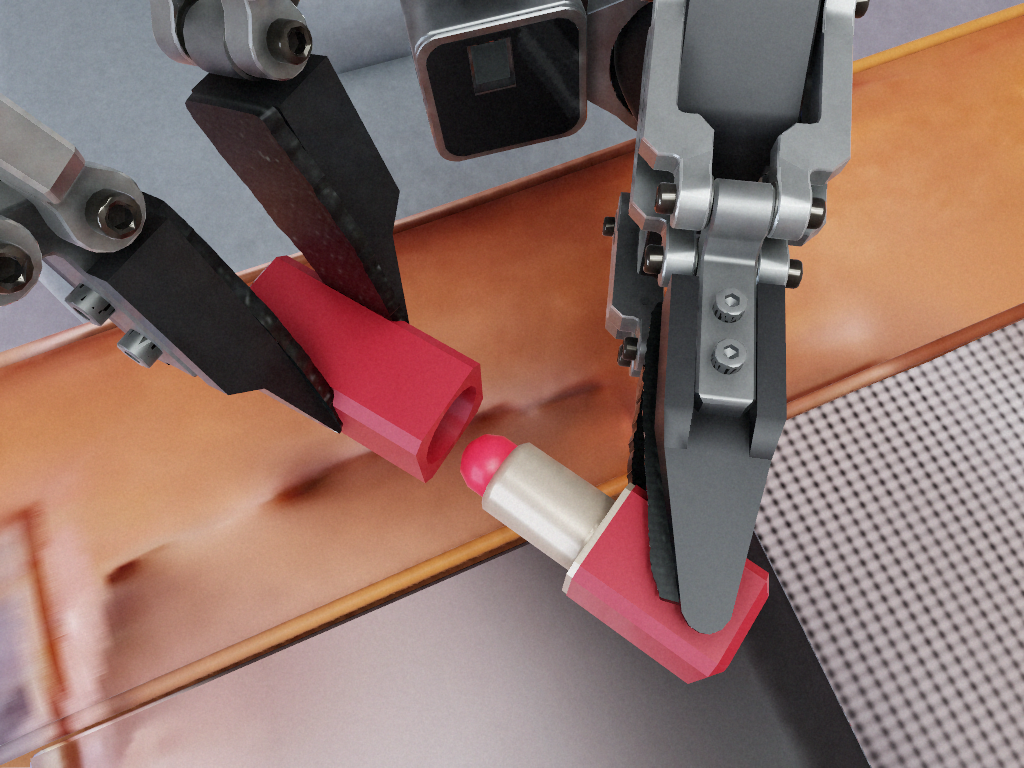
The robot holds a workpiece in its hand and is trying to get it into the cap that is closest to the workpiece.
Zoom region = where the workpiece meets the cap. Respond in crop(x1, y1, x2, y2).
crop(390, 380, 710, 700)
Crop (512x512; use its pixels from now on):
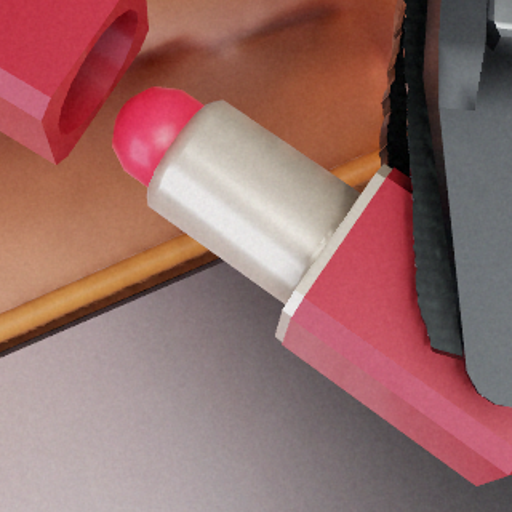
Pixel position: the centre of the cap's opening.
(99, 72)
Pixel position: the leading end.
(124, 110)
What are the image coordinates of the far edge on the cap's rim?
(113, 81)
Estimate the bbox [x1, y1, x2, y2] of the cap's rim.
[58, 9, 137, 134]
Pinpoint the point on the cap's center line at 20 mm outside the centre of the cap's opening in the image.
(247, 159)
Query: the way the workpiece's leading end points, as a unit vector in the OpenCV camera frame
[-0.81, -0.53, 0.25]
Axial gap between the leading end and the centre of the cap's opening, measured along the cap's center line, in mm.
3.3 mm
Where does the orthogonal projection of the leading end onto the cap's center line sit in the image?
(123, 86)
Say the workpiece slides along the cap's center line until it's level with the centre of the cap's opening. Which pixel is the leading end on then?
(101, 97)
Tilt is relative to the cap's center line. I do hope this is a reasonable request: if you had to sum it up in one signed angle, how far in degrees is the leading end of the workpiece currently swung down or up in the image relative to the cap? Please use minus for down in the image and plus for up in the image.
+4.1°
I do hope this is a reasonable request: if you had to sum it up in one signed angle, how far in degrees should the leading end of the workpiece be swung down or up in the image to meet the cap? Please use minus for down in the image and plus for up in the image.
-4.1°
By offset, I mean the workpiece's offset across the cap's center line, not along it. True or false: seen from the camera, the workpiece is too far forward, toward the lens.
False
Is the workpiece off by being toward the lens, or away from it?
Away from the lens, 7.3 mm.
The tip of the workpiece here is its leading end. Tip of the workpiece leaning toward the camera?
No
